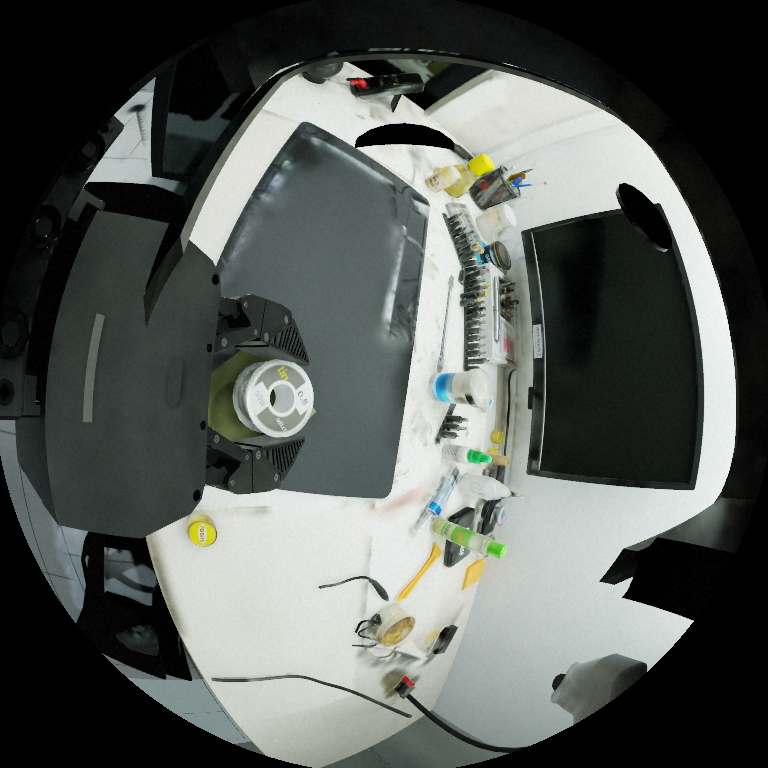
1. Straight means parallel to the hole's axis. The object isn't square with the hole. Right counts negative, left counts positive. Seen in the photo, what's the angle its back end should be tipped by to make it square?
13°
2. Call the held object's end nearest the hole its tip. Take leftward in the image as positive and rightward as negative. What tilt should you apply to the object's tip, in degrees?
-13°
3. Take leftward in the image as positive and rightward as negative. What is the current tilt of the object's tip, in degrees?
13°
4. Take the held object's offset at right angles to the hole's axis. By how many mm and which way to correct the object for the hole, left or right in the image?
16.6 mm left
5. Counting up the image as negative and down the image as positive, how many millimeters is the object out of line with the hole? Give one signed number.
-14.6 mm
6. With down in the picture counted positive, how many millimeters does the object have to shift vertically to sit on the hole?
14.6 mm
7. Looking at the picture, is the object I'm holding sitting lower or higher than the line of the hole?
higher
